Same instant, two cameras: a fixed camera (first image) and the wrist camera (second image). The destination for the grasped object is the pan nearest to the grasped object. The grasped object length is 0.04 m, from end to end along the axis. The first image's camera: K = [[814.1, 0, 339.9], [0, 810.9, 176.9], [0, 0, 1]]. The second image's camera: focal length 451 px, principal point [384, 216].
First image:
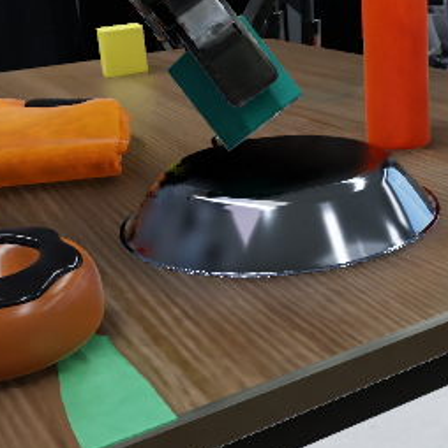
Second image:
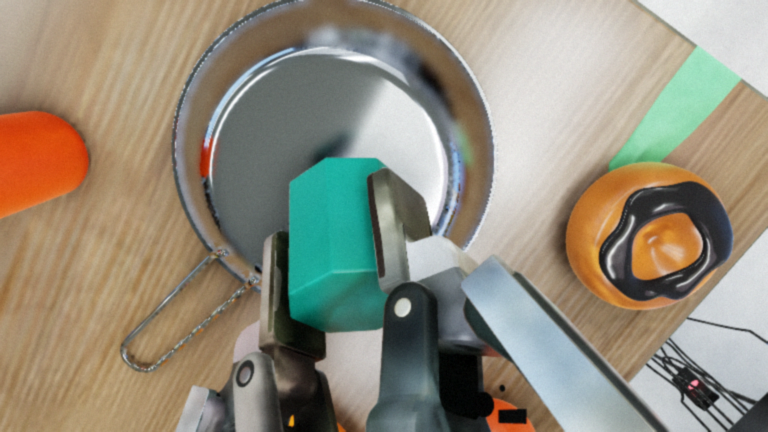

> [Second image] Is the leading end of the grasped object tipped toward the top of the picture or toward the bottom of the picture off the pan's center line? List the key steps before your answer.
Leading end at [347, 196]
30 mm back along its center line: [354, 274]
If it were straight, that would be at [340, 224]
The difference has a component of 57.4 px toward the bottom of the picture
At about 3.3 px/mm, that's 57.4 / 3.3 = 17.4 mm
Its back end leans asin(17.4 / 30) = 35° that way, so its leading end points toward the top of the picture
Answer: up
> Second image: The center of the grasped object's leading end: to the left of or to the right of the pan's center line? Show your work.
Leading end at [347, 196], pan at [330, 180]
Gap along the axis ≈ 17.8 mm
Pushed straight on, it lands at [350, 184]
Its miss has a component of 19.4 px to the right
Scale that way ≈ 2.7 px/mm
Offset = 19.4 / 2.7 = 7.2 mm
Answer: right
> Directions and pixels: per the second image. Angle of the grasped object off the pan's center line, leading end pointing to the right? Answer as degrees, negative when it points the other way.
-6
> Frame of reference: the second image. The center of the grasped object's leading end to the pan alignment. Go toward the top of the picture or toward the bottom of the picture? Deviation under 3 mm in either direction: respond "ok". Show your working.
Leading end at [347, 196], pan at [330, 180]
Gap along the axis ≈ 17.8 mm
Pushed straight on, it lands at [350, 184]
Its miss has a component of 3.6 px toward the bottom of the picture
Scale that way ≈ 2.63 px/mm
Offset = 3.6 / 2.63 = 1.4 mm
Answer: ok
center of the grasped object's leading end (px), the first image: [265, 123]
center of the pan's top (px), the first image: [280, 160]
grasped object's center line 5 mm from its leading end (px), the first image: [257, 113]
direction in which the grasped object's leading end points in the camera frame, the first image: [0.61, 0.79, 0.09]
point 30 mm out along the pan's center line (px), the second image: [321, 202]
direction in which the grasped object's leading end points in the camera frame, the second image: [-0.12, -0.79, 0.60]
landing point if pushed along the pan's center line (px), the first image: [268, 164]
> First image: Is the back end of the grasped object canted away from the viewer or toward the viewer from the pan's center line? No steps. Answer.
away
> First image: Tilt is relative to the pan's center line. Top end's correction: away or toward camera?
toward
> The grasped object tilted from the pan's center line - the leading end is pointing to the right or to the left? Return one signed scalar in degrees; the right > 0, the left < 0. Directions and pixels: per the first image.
33
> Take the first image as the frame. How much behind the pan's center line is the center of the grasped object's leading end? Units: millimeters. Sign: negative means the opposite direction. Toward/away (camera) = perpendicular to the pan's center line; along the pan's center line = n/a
-5.5
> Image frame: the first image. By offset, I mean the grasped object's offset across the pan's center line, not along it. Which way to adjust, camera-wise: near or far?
Far.
